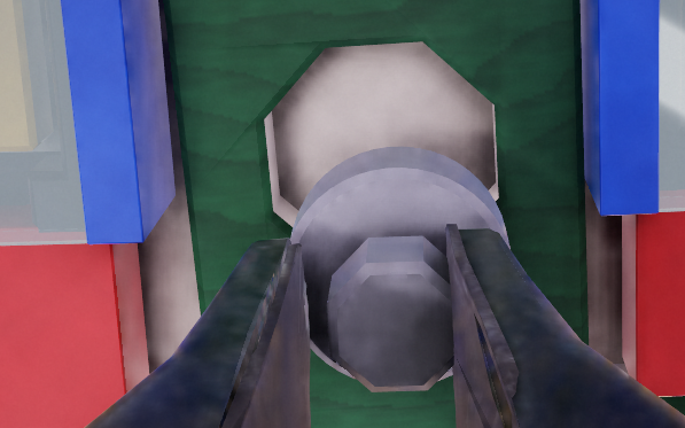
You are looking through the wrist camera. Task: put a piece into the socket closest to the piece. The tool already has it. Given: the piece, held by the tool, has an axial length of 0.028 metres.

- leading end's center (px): [399, 250]
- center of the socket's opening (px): [381, 161]
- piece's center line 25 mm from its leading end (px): [397, 321]
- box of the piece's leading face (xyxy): [291, 144, 507, 351]
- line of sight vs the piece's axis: 17°
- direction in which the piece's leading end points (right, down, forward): [0.01, -0.31, 0.95]
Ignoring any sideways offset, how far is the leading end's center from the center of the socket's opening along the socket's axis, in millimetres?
Unclear from nearly end-on: probably 4 to 23 mm. A side view would help.
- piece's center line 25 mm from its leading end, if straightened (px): [393, 322]
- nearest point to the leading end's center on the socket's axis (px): [377, 183]
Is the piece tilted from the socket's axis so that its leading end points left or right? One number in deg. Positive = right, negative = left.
-1
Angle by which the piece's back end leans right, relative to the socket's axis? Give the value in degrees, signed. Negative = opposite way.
+1
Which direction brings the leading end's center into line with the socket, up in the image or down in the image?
up
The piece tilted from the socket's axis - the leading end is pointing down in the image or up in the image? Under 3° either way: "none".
none
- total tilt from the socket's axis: 1°
